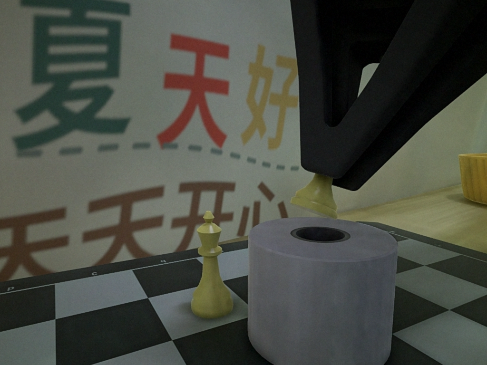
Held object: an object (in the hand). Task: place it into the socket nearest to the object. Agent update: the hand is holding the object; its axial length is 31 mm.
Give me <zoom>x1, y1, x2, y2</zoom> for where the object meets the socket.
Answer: <zoom>260, 150, 380, 270</zoom>
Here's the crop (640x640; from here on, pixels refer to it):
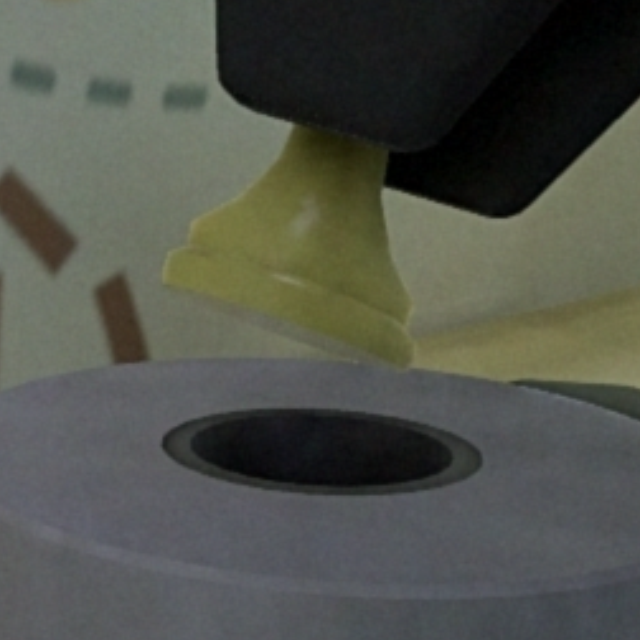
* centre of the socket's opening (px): (320, 448)
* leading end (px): (282, 328)
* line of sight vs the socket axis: 73.7°
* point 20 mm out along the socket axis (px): (331, 155)
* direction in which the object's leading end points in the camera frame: [-0.35, 0.93, -0.08]
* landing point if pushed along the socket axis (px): (277, 470)
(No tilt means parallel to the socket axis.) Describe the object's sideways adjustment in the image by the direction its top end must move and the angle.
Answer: Left, 16.9°
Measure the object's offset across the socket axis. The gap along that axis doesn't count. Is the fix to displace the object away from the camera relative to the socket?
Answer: Yes
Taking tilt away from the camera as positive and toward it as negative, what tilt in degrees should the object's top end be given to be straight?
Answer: -17.0°
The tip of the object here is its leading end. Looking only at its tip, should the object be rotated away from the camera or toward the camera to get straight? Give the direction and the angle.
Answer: Away from the camera, 17.0°
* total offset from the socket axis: 6 mm
